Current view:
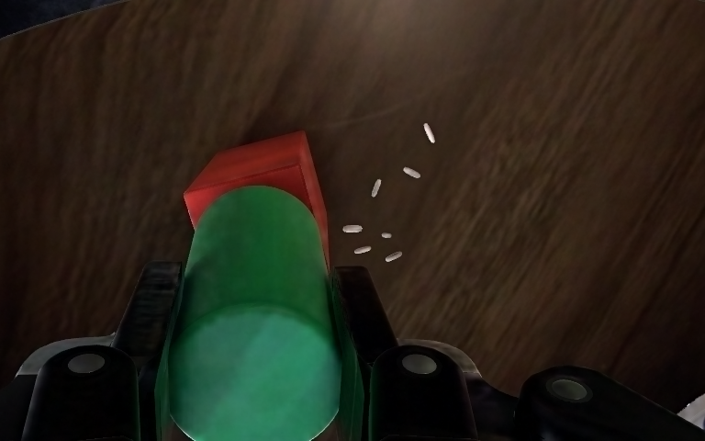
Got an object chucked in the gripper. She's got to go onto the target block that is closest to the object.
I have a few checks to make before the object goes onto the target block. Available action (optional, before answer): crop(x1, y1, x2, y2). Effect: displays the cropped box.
crop(60, 41, 460, 441)
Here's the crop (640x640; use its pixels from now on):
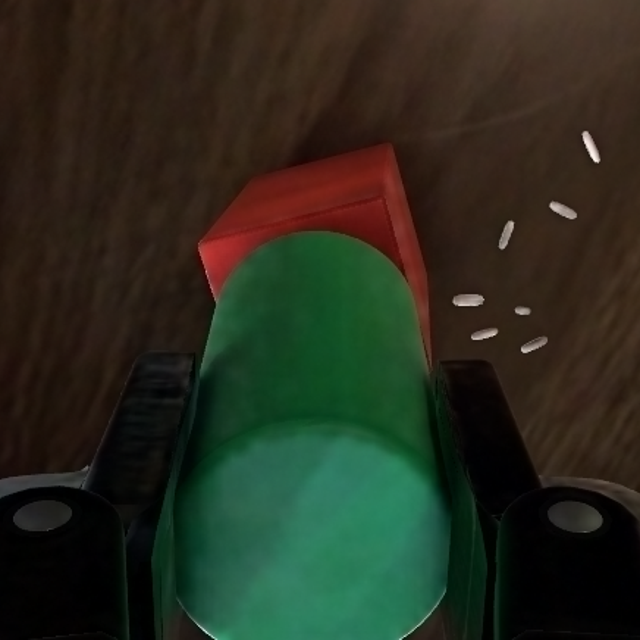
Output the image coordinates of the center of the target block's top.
[316, 310]
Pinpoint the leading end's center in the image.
[316, 322]
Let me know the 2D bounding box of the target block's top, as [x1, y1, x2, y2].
[194, 194, 433, 421]
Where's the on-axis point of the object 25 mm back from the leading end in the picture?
[316, 399]
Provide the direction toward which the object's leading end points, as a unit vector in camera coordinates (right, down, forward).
[-0.12, -0.36, 0.93]
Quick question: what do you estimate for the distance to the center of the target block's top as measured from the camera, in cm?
17.6 cm
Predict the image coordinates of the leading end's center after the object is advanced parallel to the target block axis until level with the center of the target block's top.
[319, 311]
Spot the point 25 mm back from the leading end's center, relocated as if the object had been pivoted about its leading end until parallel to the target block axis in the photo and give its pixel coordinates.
[301, 378]
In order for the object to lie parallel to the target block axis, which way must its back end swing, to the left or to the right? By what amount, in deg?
6° left
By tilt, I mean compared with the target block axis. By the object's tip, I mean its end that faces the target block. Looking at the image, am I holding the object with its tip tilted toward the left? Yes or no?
Yes
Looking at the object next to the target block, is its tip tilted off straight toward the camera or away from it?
Its tip is tilted off toward the camera.
